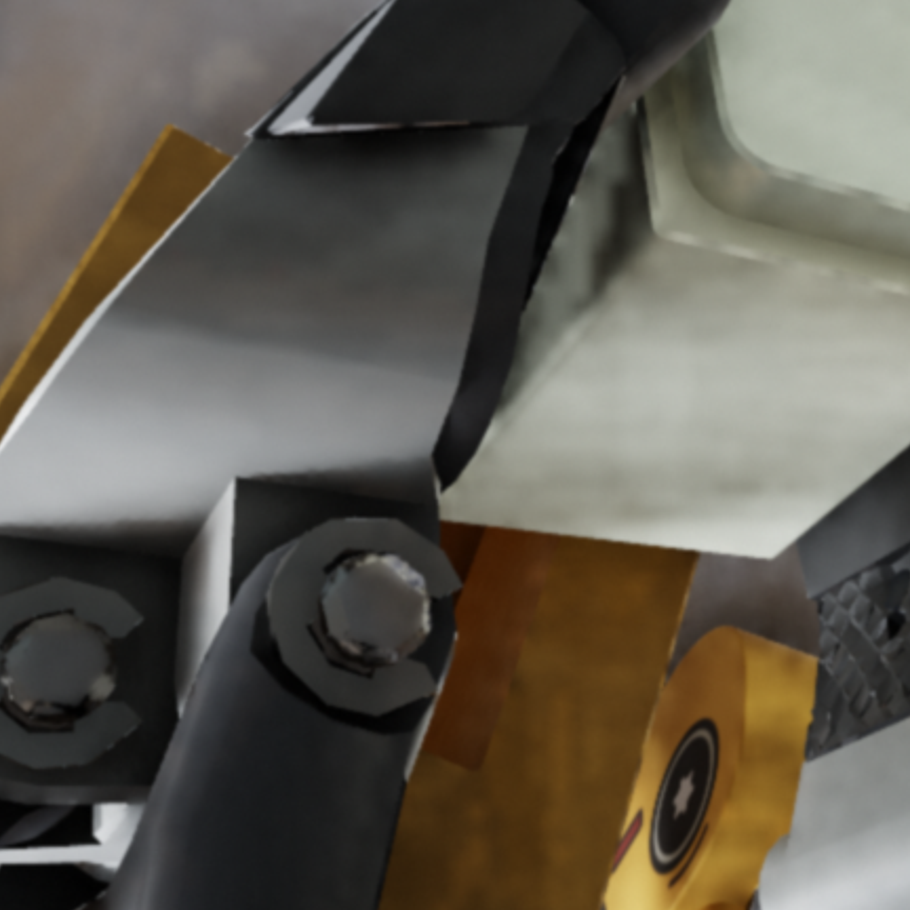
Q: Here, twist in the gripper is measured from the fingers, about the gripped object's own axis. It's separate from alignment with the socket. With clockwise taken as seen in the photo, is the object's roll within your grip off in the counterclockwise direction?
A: Yes
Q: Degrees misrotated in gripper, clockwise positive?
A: -9°
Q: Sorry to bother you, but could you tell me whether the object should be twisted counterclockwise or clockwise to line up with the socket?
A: Clockwise
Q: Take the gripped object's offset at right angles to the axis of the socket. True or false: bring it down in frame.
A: True
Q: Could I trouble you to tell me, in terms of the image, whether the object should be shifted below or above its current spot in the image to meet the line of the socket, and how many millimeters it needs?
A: Below, 8 mm
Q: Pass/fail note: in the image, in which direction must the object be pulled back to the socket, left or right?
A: Left
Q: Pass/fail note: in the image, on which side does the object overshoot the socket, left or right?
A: Right
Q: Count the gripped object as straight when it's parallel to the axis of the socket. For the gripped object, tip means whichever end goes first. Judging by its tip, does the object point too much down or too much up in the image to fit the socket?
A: down
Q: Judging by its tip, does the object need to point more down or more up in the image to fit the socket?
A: up
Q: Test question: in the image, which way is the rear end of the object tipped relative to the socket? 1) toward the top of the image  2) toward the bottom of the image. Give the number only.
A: 1
